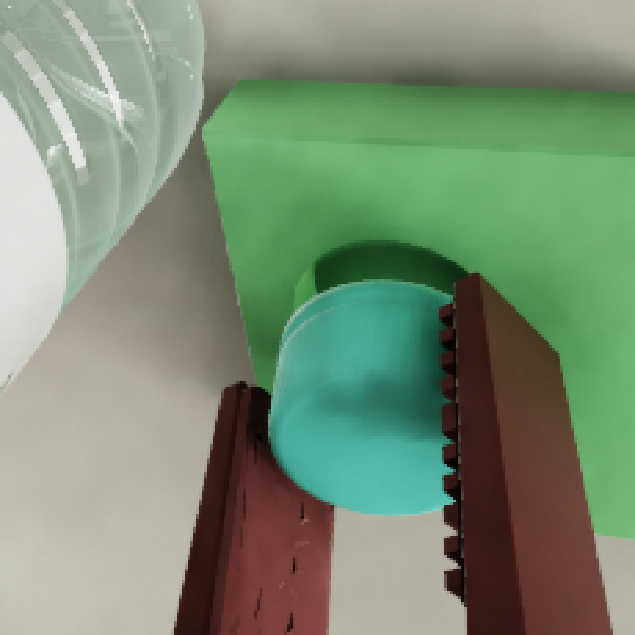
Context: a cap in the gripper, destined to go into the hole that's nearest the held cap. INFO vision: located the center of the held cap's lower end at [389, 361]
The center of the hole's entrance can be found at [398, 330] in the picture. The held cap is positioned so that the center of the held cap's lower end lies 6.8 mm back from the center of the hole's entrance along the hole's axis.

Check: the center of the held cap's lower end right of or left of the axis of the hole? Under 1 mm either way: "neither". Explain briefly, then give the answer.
Leading end at [389, 361], hole at [398, 330]
Gap along the axis ≈ 6.8 mm
Pushed straight in, it lands at [400, 332]
Its miss has a component of 2.3 px right
Scale that way ≈ 6.43 px/mm
Offset = 2.3 / 6.43 = 0.4 mm
So: neither
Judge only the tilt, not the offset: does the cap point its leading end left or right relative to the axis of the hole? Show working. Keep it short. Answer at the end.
Leading end at [389, 361]
10 mm back along its center line: [384, 412]
If it were straight, that would be at [371, 407]
The difference has a component of 13.2 px right
At about 6.98 px/mm, that's 13.2 / 6.98 = 1.9 mm
Its back end leans asin(1.9 / 10) = 11° that way, so its leading end points left
So: left
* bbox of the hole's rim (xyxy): [294, 240, 508, 410]
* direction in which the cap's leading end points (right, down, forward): [0.10, -0.64, 0.76]
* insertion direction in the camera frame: [0.28, -0.57, 0.77]
